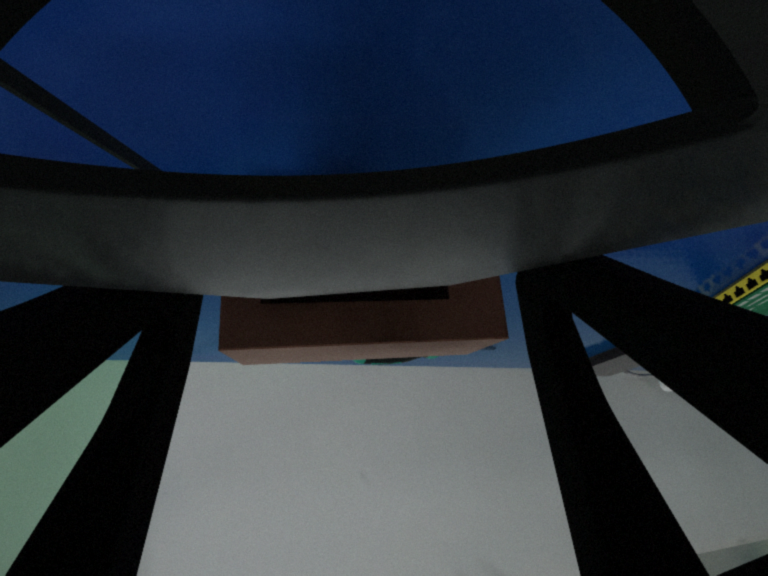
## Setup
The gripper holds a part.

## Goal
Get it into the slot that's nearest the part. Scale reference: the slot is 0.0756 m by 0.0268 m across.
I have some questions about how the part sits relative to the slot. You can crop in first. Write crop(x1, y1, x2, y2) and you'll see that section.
crop(150, 0, 590, 440)
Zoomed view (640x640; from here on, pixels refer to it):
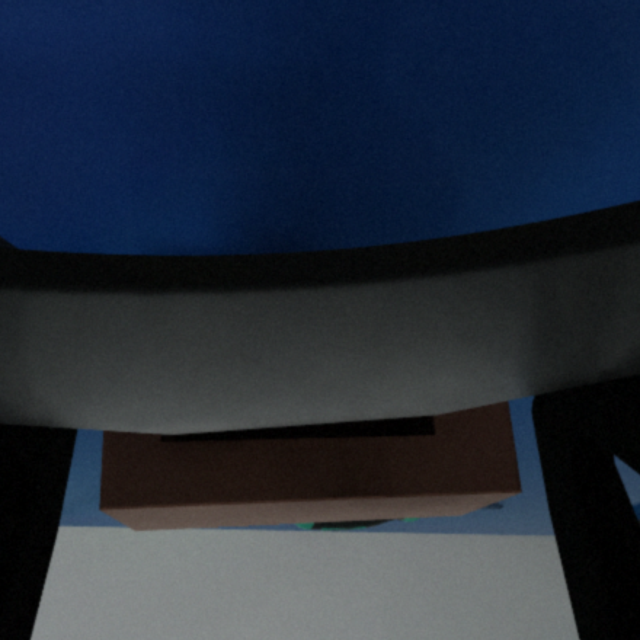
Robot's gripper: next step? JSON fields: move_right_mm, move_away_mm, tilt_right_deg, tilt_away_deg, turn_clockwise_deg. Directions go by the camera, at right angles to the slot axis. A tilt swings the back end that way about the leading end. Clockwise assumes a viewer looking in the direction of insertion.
{"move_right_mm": -0.2, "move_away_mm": 1.8, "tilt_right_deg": 1, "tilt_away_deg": 15, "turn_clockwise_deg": 2}
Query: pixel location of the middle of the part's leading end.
(303, 384)
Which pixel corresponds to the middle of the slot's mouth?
(301, 392)
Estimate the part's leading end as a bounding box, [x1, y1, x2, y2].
[165, 335, 438, 435]
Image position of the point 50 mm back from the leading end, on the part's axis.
(306, 356)
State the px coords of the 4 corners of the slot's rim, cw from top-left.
(162, 348), (425, 348), (435, 435), (160, 441)
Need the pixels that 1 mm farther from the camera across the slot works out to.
3.4
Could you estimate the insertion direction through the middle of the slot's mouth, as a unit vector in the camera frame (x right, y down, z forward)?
[-0.15, 0.29, 0.95]
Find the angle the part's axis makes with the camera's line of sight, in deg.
6°
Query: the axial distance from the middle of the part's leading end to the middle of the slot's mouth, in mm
11.4 mm
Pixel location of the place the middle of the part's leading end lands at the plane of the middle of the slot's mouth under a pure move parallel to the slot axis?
(300, 398)
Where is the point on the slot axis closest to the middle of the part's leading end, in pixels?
(304, 378)
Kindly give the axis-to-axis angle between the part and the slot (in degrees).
15°
